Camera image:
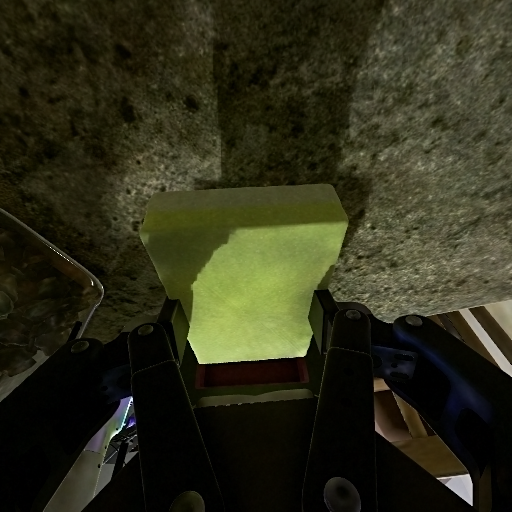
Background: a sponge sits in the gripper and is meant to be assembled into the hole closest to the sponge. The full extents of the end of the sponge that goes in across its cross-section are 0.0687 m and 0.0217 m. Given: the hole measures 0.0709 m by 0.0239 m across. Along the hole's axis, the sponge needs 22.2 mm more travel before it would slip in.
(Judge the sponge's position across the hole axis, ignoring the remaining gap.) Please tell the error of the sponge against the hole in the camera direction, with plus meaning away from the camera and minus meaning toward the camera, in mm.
+3.7 mm

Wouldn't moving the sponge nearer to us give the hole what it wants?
Yes

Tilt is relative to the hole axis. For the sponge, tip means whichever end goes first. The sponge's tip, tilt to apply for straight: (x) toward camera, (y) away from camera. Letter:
x

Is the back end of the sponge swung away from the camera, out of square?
No

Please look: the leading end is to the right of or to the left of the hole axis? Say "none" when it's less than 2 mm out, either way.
none

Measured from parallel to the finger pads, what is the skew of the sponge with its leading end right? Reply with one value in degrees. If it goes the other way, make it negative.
-0.1
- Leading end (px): [251, 345]
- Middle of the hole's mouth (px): [251, 367]
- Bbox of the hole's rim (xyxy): [199, 349, 305, 387]
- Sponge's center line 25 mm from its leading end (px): [250, 327]
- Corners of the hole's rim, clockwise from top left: [202, 354], [298, 349], [305, 381], [199, 387]
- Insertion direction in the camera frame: [0.00, 0.76, 0.65]
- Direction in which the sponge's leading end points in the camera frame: [0.01, 0.66, 0.75]
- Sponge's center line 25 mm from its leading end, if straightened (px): [251, 322]
